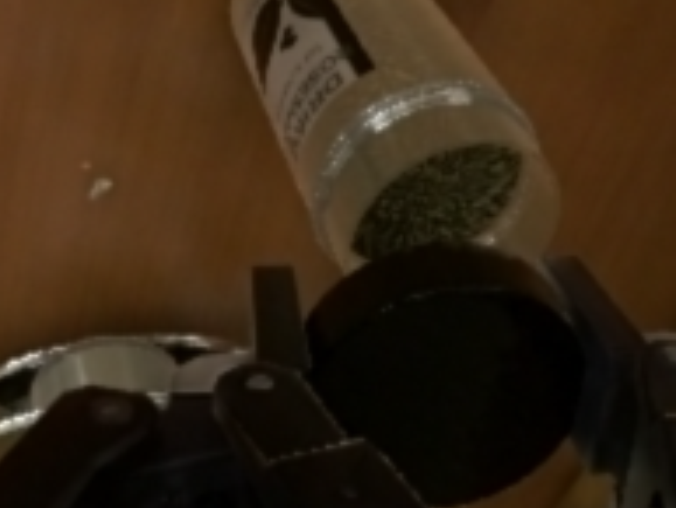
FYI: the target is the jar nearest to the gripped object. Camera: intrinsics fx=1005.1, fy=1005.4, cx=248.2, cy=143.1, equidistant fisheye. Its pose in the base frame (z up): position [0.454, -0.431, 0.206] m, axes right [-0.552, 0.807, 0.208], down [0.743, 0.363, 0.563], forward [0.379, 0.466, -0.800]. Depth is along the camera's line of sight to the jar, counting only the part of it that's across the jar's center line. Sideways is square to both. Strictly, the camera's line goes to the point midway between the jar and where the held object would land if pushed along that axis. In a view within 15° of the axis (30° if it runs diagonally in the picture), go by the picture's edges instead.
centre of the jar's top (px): [455, 235]
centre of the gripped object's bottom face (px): [431, 360]
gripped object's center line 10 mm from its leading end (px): [444, 400]
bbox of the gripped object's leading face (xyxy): [291, 239, 565, 462]
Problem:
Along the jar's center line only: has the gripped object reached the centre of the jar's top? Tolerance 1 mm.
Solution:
no
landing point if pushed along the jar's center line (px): [395, 284]
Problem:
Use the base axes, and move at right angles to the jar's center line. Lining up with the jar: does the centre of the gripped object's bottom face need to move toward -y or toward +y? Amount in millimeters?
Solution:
+y, 3 mm
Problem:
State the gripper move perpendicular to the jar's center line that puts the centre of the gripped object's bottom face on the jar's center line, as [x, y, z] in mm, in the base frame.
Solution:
[-13.0, 2.9, 0.0]
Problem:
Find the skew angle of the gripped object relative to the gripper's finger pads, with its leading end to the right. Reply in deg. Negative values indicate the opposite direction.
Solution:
-2
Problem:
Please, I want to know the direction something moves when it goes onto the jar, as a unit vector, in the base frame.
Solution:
[0.00, 0.00, -1.00]
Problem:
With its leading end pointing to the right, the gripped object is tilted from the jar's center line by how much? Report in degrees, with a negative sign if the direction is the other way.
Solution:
4
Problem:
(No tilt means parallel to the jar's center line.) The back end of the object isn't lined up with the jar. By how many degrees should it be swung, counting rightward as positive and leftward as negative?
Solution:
+4°
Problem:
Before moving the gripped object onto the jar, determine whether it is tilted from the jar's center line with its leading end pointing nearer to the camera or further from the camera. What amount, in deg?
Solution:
further, 12°
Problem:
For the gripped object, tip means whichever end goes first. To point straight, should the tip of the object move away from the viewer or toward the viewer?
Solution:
toward
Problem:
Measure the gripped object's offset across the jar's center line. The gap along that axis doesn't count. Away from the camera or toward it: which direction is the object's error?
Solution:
Away from the camera.
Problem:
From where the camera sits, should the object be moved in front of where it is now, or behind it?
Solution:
in front
